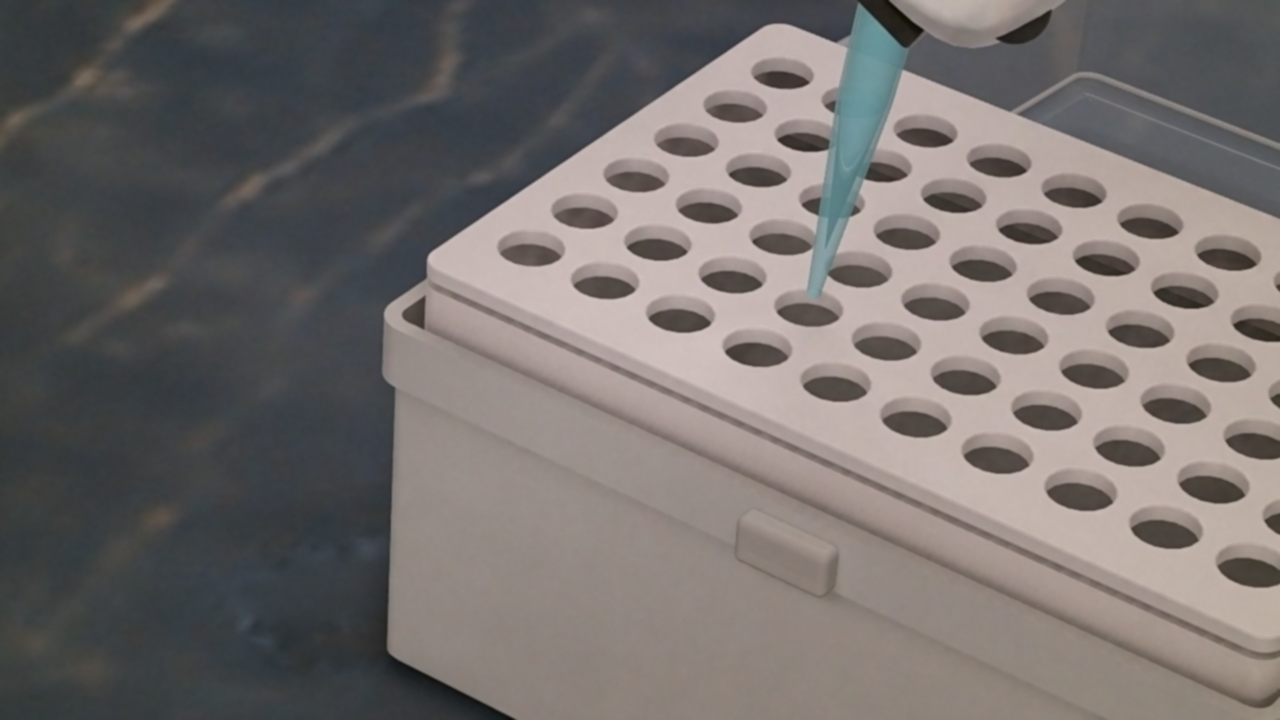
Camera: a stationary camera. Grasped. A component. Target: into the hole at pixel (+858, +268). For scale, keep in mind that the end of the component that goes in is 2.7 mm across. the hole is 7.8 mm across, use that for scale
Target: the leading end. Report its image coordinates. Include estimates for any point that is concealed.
[813, 293]
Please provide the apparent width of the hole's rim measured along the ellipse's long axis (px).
67 px
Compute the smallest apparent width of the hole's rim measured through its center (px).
36 px
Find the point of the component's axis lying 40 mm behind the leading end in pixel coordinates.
[880, 36]
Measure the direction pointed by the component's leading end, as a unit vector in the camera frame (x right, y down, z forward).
[-0.15, 0.68, 0.72]
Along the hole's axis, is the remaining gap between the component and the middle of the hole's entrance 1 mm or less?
Yes
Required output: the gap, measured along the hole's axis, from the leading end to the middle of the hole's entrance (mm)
0.3 mm
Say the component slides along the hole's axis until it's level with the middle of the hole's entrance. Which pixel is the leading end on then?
[813, 295]
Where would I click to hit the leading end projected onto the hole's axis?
[858, 266]
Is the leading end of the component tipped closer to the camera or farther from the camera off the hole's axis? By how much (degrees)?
Farther, 11.6°
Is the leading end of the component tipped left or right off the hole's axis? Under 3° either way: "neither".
Left
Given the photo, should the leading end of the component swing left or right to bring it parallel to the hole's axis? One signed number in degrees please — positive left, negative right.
-6.2
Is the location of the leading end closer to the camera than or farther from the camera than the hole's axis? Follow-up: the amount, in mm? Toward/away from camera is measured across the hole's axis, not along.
Closer, 6.8 mm
